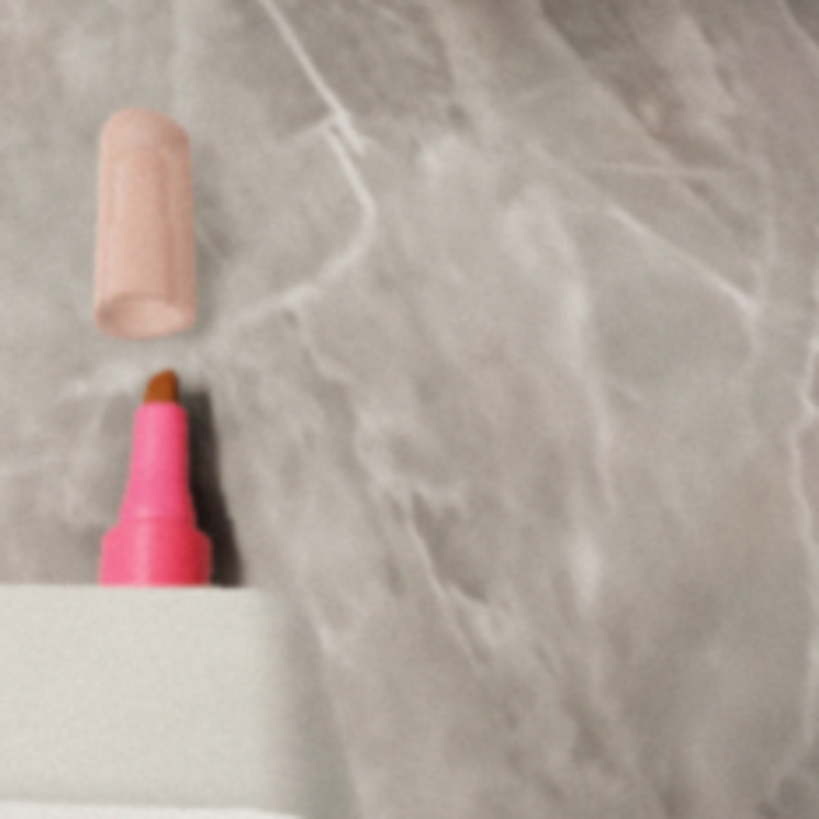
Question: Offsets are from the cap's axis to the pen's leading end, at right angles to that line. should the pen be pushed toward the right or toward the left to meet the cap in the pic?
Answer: toward the left
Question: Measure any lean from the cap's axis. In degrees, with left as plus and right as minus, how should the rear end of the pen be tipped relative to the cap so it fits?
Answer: -2°
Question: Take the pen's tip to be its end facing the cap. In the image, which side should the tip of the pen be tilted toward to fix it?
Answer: Left
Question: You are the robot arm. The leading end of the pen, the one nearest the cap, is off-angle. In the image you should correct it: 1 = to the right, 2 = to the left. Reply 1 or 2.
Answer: 2
